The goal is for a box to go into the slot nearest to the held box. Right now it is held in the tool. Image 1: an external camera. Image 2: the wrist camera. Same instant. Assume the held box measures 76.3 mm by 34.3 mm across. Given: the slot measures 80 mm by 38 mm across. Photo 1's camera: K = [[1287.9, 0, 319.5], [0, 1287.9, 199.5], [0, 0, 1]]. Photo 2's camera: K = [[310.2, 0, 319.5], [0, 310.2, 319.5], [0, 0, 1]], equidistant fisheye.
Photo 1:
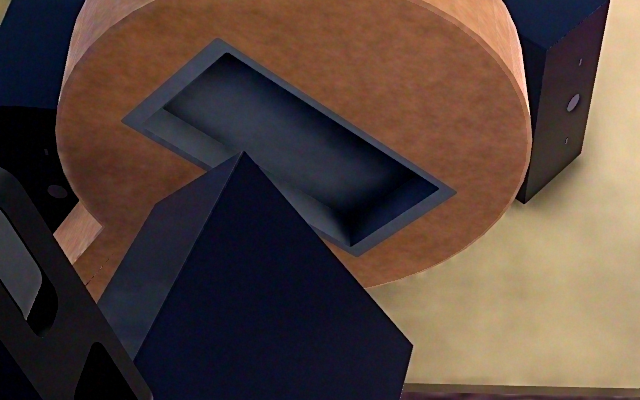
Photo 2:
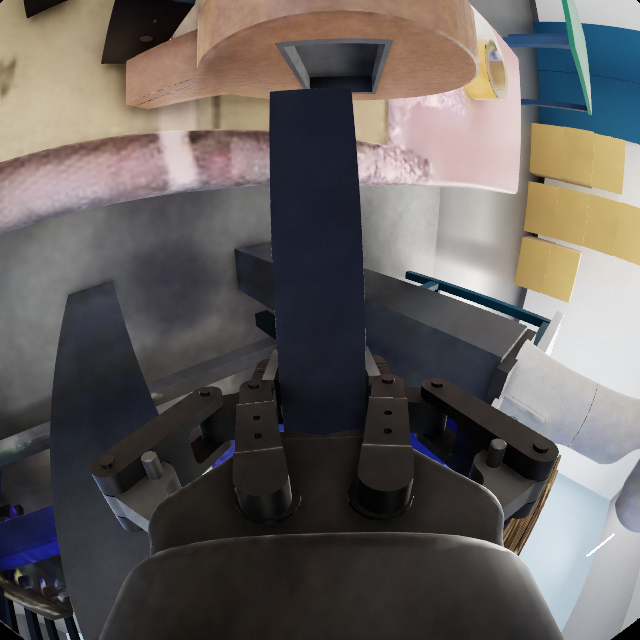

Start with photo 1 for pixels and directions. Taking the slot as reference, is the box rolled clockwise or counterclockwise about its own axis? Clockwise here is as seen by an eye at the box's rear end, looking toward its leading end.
clockwise

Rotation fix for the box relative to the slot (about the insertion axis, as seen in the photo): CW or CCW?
CCW

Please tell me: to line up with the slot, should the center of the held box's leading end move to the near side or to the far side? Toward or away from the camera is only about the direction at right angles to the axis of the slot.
near side

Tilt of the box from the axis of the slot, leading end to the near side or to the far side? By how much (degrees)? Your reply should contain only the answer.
far side, 15°

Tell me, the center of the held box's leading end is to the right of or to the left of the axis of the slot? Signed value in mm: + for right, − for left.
-1

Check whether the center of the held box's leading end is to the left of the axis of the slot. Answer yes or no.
yes

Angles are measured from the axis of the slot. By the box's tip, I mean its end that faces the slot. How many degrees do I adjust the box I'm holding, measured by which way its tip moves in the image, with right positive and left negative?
-13°

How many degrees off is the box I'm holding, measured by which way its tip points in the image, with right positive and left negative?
13°

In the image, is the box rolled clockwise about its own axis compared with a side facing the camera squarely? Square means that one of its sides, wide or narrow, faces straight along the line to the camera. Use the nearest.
yes

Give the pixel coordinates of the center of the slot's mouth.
(293, 157)

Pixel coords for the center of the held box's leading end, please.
(285, 275)

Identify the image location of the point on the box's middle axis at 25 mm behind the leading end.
(262, 331)

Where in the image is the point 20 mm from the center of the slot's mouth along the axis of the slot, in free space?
(292, 212)

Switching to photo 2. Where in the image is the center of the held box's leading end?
(311, 127)

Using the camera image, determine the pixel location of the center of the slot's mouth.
(338, 73)

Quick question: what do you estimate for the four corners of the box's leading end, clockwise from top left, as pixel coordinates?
(269, 91), (351, 87), (339, 153), (285, 155)

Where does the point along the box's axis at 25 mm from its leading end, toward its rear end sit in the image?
(313, 169)

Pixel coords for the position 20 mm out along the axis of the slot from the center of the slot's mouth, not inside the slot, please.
(339, 109)

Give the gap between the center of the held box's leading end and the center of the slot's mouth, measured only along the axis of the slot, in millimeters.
28 mm

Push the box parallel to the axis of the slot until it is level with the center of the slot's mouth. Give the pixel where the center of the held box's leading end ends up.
(310, 80)

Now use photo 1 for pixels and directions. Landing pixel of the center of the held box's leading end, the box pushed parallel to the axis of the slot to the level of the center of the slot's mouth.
(288, 200)

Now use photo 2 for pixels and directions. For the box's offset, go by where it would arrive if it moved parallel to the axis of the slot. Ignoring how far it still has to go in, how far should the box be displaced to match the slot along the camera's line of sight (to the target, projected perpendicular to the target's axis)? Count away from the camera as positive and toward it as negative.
-12 mm

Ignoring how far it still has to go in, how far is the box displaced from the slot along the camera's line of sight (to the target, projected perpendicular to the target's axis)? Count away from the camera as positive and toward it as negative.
+12 mm
